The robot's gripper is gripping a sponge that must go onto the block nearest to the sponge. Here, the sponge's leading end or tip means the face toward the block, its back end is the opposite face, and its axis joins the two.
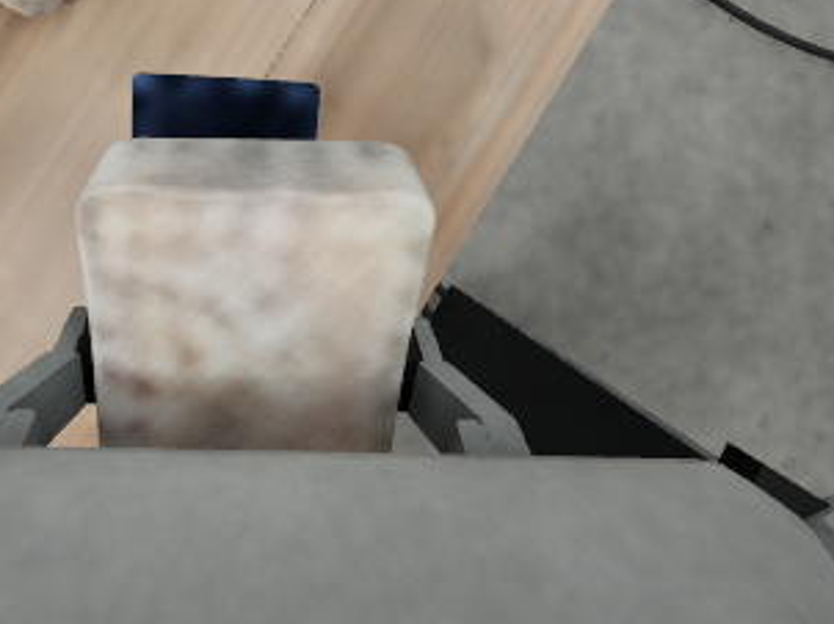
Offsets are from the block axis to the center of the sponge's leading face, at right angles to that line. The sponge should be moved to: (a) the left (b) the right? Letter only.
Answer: a
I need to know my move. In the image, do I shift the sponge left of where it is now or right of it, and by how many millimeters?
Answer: Left of it, 9.7 mm
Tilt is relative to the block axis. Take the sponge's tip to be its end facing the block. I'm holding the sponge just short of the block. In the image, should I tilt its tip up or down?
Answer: Down
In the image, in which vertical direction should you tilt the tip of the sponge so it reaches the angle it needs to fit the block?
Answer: Down
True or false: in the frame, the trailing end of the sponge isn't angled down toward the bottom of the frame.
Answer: False
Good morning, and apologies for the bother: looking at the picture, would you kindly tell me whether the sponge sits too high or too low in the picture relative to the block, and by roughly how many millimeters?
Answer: Too low, by 10.4 mm
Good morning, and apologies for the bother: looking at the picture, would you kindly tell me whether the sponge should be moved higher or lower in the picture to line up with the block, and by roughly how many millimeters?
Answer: Higher, by 10.4 mm
